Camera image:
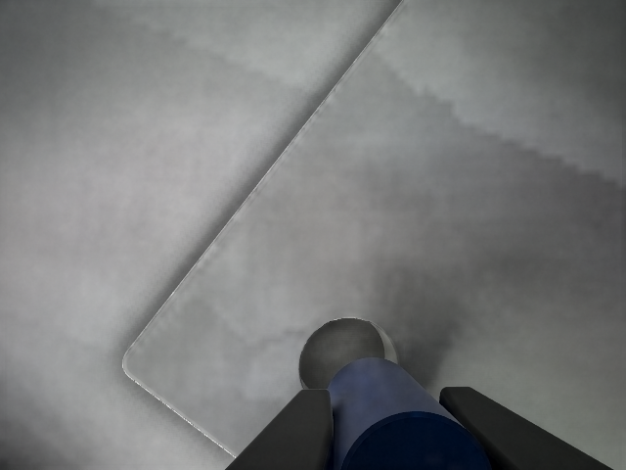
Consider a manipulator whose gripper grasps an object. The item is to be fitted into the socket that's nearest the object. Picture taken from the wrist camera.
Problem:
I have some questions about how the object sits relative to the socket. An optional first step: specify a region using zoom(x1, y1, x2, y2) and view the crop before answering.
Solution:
zoom(260, 250, 480, 470)
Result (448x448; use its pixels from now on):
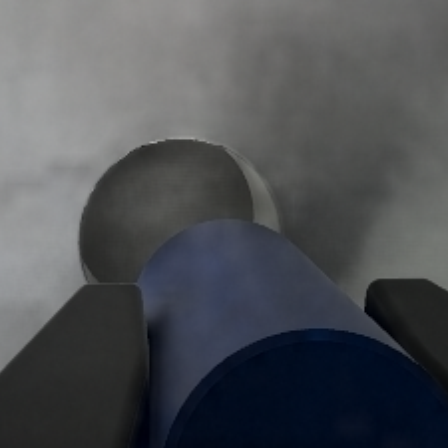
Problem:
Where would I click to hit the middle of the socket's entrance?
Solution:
(181, 240)
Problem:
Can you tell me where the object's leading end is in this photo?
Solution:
(228, 317)
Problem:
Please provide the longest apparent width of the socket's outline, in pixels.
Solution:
203 px
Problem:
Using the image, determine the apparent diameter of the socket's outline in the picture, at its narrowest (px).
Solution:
199 px
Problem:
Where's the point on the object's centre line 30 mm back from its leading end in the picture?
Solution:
(272, 403)
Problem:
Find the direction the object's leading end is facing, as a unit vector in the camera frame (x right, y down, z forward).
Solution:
[-0.01, 0.05, 1.00]
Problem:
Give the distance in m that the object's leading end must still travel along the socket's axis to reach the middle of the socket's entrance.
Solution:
Can't tell exactly when looking along the axis: roughly 0.0000 to 0.0060 m. A side view would settle it.
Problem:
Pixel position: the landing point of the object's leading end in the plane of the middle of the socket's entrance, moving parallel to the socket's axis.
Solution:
(223, 310)
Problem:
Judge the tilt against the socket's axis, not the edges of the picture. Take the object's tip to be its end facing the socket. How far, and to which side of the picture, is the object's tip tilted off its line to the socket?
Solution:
3° to the right
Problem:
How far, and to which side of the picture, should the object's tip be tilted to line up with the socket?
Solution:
3° to the left
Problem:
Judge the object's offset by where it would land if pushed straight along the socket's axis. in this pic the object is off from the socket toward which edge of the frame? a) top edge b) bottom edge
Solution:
b
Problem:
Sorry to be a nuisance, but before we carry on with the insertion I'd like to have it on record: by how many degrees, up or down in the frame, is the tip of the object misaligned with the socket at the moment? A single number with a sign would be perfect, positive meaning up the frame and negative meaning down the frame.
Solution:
-2°
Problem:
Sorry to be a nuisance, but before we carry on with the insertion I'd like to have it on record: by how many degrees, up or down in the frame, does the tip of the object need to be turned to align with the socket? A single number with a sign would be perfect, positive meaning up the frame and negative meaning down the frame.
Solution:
+2°
